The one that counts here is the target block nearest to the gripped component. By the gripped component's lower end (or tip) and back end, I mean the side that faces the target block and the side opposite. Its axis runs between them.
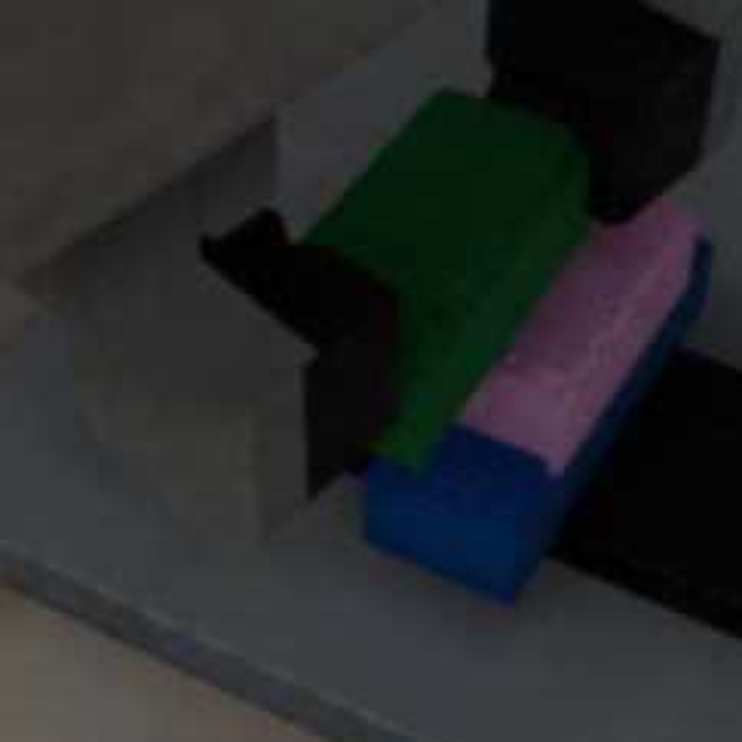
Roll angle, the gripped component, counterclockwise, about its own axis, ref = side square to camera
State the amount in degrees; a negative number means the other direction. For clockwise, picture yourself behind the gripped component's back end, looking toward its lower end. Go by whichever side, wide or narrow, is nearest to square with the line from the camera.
-30
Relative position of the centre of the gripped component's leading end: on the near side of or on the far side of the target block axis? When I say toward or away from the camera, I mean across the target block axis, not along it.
near side
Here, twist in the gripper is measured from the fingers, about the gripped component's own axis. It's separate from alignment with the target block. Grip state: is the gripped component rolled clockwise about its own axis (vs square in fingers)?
no
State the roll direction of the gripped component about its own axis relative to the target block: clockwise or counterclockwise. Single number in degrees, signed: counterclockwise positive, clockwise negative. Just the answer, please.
+1
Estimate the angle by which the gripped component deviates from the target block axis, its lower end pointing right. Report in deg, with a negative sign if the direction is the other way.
+2
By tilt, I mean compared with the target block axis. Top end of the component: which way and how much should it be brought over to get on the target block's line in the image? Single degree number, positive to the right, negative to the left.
2°
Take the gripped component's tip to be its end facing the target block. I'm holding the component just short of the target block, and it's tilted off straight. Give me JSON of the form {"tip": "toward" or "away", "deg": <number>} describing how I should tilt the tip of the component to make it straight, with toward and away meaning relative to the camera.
{"tip": "toward", "deg": 3}
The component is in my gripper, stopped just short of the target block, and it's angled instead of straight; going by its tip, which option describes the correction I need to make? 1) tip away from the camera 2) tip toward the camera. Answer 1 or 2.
2
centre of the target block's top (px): [565, 258]
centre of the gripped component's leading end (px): [429, 306]
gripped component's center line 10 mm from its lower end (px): [428, 219]
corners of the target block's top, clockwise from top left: [566, 157], [690, 200], [562, 379], [422, 324]
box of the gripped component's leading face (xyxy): [243, 171, 592, 470]
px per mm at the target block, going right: 10.4
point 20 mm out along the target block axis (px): [582, 84]
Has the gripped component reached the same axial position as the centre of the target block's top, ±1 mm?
no
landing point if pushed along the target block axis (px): [427, 362]
